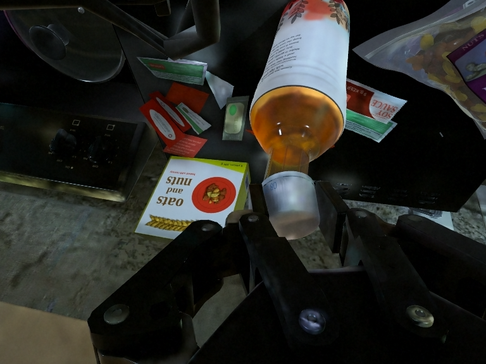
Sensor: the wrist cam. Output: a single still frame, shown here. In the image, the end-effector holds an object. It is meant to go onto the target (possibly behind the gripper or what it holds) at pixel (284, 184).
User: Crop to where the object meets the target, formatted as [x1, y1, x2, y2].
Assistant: [230, 120, 350, 240]
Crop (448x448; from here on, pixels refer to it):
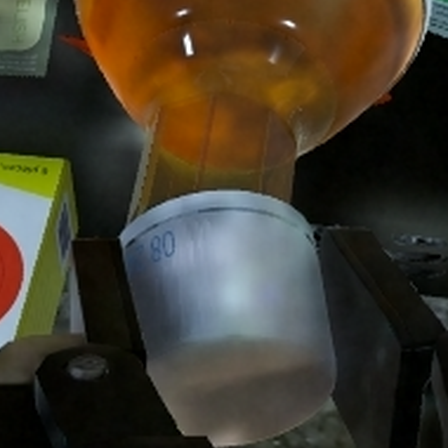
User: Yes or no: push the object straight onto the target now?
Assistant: No. Swing the object's tail end 12 deg to the left and 2 deg away from the viewer, pivoting on its leading end. Move the object 1.7 mm to the left and 6.4 mm away from the viewer. Then slide it straight on.
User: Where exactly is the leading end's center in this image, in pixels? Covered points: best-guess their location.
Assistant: [211, 257]
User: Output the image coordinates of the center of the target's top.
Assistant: [202, 241]
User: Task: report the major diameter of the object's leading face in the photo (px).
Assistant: 206 px
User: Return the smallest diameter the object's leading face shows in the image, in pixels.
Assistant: 124 px
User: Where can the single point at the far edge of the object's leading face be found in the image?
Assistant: [203, 318]
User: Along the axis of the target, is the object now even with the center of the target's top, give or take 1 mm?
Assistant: no
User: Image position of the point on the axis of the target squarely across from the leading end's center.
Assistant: [196, 281]
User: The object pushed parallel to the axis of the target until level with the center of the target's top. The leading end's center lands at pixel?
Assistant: [217, 217]
